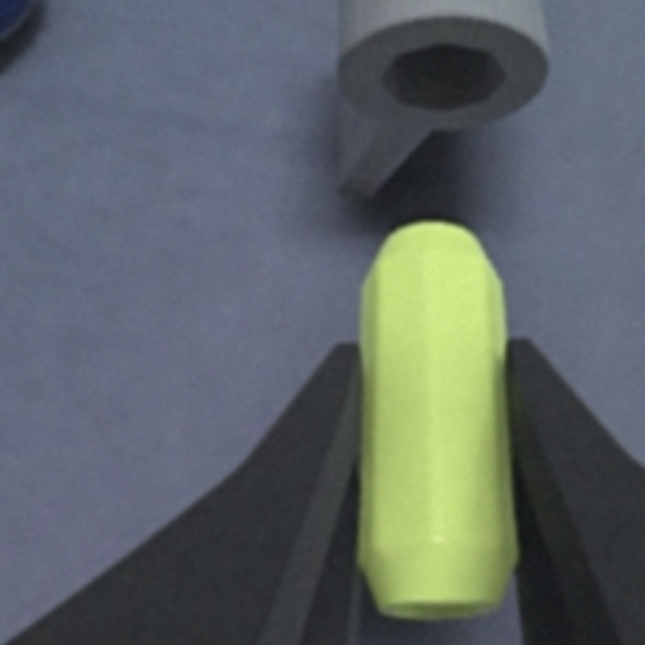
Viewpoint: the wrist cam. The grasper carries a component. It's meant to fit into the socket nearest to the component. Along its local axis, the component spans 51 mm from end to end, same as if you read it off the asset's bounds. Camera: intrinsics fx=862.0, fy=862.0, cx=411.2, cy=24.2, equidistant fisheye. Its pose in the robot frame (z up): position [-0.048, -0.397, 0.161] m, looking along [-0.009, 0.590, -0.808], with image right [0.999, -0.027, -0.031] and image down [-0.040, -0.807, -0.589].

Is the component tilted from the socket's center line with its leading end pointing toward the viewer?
no
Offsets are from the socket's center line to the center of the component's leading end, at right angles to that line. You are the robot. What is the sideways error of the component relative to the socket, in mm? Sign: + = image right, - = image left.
-3.0 mm
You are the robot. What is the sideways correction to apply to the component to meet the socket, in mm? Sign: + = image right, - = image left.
+3.0 mm
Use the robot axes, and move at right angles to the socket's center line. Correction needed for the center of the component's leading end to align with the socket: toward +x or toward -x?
+x
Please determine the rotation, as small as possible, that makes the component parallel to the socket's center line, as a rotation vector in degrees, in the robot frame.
[12, 0, 0]
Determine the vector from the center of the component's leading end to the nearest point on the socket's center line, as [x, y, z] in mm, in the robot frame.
[3.0, 0.0, -0.1]
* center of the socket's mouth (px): [443, 79]
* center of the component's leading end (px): [430, 248]
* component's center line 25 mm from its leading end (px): [434, 409]
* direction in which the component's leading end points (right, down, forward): [-0.01, -0.67, 0.74]
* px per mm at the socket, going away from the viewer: 3.4
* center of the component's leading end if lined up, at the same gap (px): [451, 247]
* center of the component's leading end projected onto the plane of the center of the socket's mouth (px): [424, 79]
